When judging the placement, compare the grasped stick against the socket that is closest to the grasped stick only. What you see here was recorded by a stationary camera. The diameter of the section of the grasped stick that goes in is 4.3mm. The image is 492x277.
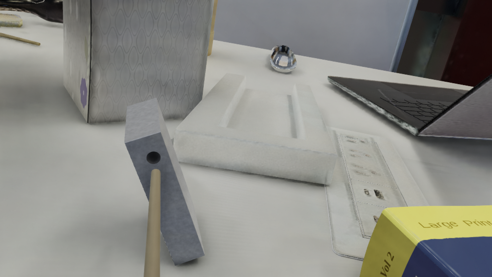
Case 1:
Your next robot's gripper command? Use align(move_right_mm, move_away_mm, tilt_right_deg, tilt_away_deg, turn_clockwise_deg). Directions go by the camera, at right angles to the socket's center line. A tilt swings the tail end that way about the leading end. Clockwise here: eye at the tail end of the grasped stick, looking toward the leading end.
align(-0.5, -1.6, 4, -7, 0)
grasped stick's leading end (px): [155, 172]
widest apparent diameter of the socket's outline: 14 px
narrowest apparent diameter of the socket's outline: 12 px
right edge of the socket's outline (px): [160, 157]
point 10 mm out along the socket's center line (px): [154, 168]
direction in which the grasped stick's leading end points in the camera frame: [-0.17, -0.51, 0.85]
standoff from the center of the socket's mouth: 10.4 mm
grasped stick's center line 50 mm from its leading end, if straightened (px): [162, 252]
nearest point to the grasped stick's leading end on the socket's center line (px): [154, 169]
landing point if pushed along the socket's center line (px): [154, 160]
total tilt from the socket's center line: 8°
